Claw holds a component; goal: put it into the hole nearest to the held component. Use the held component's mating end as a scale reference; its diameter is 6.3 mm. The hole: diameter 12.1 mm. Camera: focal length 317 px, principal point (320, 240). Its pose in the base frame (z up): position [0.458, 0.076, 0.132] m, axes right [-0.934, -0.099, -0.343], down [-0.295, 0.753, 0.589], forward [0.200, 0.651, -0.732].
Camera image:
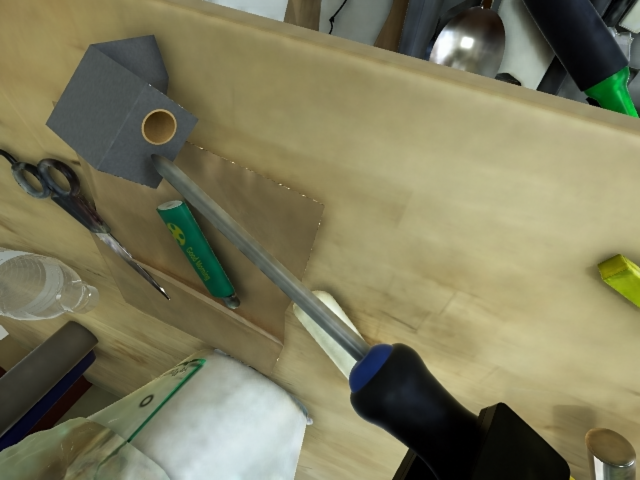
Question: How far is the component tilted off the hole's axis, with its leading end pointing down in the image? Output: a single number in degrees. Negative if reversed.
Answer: -5.2
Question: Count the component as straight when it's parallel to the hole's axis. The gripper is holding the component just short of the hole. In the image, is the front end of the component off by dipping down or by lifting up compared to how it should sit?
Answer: up
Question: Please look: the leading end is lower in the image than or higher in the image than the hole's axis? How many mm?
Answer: Lower, 9.8 mm
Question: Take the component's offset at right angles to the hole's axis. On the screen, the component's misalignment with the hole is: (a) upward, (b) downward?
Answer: (b) downward
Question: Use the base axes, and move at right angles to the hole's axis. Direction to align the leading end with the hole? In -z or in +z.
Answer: -z
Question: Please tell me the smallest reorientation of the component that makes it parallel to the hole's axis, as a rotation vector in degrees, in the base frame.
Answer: [3, 1, 9]
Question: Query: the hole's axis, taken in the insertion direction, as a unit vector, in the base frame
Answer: [0.94, -0.13, -0.30]
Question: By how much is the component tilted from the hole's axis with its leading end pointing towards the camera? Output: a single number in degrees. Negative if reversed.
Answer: 8.4
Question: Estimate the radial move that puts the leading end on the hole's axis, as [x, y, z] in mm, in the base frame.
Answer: [-3.0, -6.8, -6.4]
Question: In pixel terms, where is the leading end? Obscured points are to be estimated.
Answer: (152, 155)
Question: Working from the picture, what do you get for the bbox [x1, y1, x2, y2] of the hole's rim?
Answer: [143, 111, 174, 142]
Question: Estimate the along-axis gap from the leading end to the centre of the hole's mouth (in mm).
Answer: 4.7 mm
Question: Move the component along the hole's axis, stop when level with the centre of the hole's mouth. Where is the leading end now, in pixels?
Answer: (145, 149)
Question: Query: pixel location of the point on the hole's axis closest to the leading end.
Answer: (167, 133)
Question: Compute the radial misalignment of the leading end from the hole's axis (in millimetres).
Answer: 9.8 mm
